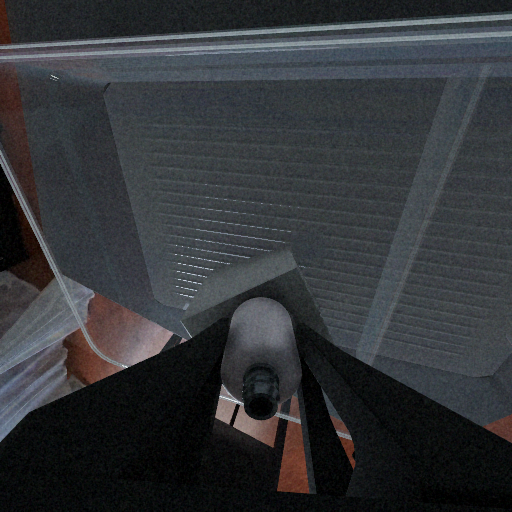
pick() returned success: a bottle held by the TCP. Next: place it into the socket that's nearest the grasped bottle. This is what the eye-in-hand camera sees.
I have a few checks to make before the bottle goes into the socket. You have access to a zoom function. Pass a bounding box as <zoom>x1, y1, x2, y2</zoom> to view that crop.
<zoom>140, 240, 340, 440</zoom>
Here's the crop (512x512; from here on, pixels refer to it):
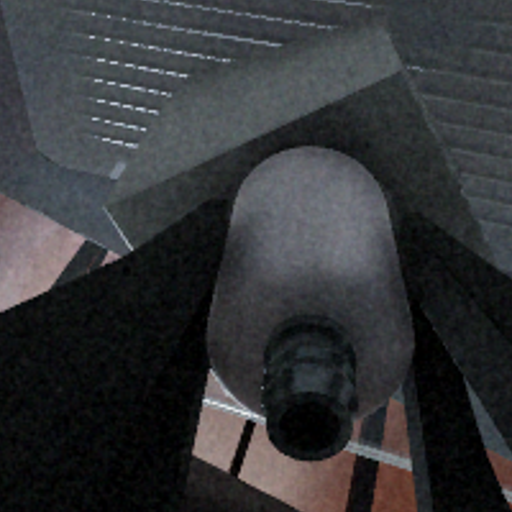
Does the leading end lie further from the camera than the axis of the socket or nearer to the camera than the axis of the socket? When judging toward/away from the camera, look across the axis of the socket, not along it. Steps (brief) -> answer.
Leading end at (310,213), socket at (318,229)
Gap along the axis ≈ 1.2 mm
Pushed straight in, it lands at (310,210)
Its miss has a component of 19.2 px nearer to the camera
Scale that way ≈ 4.36 px/mm
Offset = 19.2 / 4.36 = 4.4 mm
Answer: nearer
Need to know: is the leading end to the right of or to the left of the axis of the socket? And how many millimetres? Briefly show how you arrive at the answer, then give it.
Leading end at (310,213), socket at (318,229)
Gap along the axis ≈ 1.2 mm
Pushed straight in, it lands at (310,210)
Its miss has a component of 7.9 px to the left
Scale that way ≈ 4.93 px/mm
Offset = 7.9 / 4.93 = 1.6 mm
Answer: 1.6 mm left
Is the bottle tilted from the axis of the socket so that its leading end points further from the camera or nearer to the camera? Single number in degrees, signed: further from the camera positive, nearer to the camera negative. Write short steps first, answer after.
Leading end at (310,213)
50 mm back along its center line: (309,424)
If it were straight, that would be at (313,427)
The difference has a component of 3.4 px nearer to the camera
At about 6.4 px/mm, that's 3.4 / 6.4 = 0.5 mm
Its rear end leans asin(0.5 / 50) = 1° that way, so its leading end points further from the camera
Answer: 1
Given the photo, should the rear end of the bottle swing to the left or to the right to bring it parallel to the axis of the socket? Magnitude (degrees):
0°
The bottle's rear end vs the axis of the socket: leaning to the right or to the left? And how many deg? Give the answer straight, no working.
0°
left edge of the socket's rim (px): (238,230)
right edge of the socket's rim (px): (399,227)
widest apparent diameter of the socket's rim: 160 px
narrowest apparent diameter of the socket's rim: 140 px
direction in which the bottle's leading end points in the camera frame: [0.02, -0.26, 0.96]
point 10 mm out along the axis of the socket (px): (319,258)
